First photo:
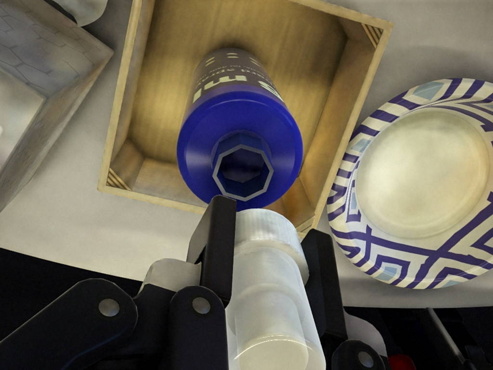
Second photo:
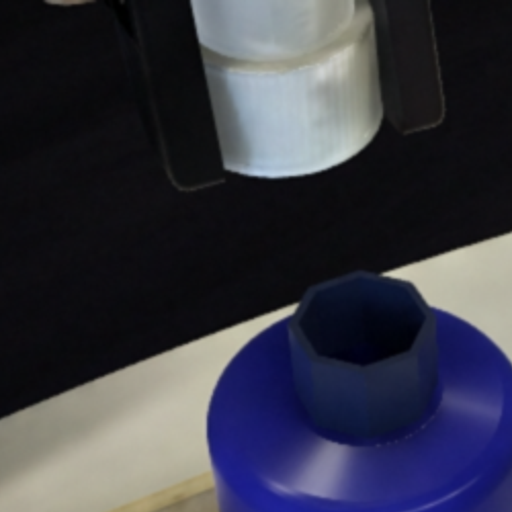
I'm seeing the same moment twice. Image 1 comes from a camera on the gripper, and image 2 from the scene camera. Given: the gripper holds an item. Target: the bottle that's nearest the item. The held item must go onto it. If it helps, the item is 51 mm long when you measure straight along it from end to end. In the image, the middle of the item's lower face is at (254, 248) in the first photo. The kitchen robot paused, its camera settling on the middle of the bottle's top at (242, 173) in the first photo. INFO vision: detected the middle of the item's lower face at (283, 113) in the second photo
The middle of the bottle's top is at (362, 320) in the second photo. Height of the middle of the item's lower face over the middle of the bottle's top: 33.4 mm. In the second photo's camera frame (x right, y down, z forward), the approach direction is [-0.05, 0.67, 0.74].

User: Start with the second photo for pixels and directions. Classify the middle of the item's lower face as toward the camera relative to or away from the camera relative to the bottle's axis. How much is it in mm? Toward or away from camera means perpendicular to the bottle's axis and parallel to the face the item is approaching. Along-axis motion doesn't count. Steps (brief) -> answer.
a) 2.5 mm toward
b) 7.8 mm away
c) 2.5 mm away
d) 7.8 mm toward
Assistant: The second photo: leading end at (283, 113), bottle at (362, 320)
The first photo: leading end at (254, 248), bottle at (242, 173)
Let g be the gap along the axis, d the offset away from the second photo's camera, and s the offset to the right in the second photo
s ≈ -8.9 mm
In the second photo it looks 29.3 mm out along the axis: 0.72 g + 0.7 d + 0.01 s = 29.3
In the first photo it looks 0.5 mm across the axis (right is positive): -0.72 d - 0.69 s = 0.5
Solving: g = 33.2 mm, d = 7.8 mm
So: b
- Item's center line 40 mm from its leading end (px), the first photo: (270, 339)
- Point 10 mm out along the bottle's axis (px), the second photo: (359, 271)
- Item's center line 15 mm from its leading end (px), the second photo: (272, 24)
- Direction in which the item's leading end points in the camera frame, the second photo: [-0.02, 0.67, 0.74]
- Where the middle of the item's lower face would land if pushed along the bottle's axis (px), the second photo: (300, 288)
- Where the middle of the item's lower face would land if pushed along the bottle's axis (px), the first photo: (248, 202)
